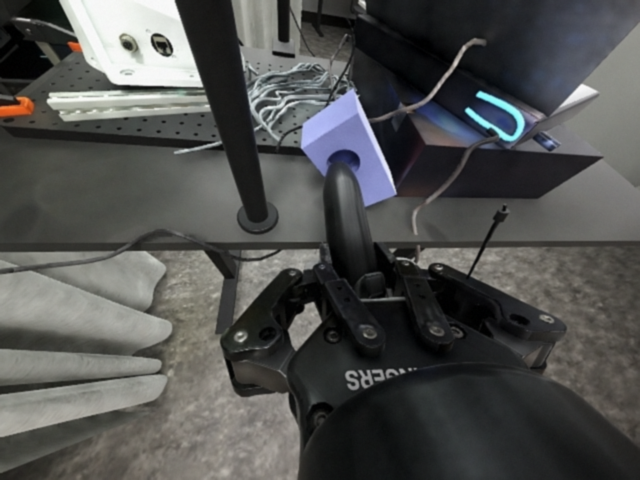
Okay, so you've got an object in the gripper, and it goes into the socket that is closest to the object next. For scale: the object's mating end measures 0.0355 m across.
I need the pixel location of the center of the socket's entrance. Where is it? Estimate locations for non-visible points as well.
[343, 164]

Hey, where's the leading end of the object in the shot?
[338, 169]

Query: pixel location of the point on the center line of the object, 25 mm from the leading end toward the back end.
[340, 186]

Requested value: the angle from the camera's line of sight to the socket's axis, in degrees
39

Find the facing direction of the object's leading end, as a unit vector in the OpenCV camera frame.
[-0.06, -0.86, 0.50]

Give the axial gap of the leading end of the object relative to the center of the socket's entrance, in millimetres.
7.7

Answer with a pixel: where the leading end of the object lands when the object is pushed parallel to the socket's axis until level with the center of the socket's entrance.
[337, 165]

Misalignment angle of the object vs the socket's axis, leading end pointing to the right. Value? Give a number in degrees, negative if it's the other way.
-3

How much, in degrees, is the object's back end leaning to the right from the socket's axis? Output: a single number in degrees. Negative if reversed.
3

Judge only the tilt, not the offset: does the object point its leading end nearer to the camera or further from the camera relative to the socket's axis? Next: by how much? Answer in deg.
2° nearer

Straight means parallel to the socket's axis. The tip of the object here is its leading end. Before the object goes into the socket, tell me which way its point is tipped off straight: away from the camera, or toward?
Toward

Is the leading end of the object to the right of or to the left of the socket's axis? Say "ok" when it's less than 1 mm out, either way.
Left

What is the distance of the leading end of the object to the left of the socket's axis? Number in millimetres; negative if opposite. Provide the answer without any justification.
5.7
